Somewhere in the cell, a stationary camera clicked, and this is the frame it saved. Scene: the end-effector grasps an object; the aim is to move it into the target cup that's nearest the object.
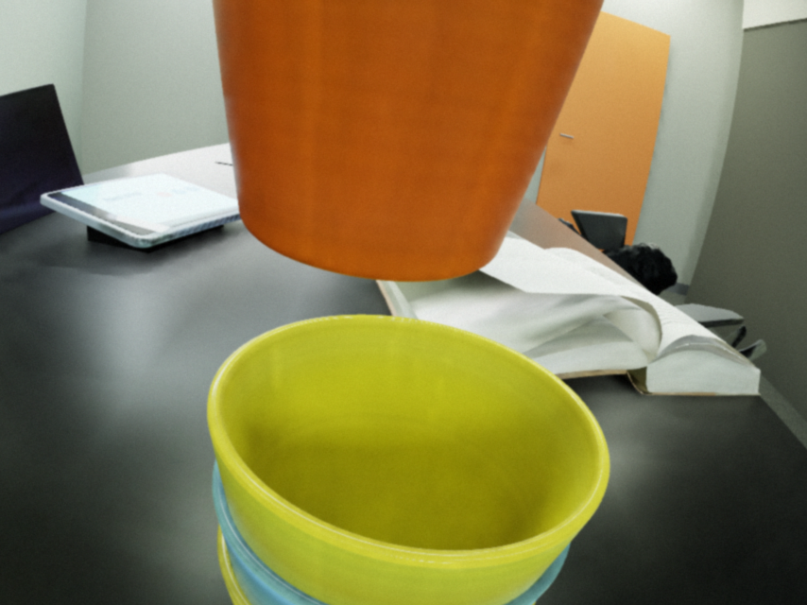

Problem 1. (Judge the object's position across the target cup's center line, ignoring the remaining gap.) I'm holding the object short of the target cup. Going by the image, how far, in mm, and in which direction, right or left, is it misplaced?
14.9 mm, left
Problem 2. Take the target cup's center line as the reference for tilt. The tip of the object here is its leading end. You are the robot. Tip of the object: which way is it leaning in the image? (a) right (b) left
b
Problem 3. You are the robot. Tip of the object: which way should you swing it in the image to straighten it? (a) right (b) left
a
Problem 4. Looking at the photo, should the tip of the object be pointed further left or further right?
It should be pointed further right.
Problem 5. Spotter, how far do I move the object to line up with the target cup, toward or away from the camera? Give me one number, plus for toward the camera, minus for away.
+23.3 mm
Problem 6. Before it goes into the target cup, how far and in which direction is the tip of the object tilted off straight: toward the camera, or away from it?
11° away from the camera
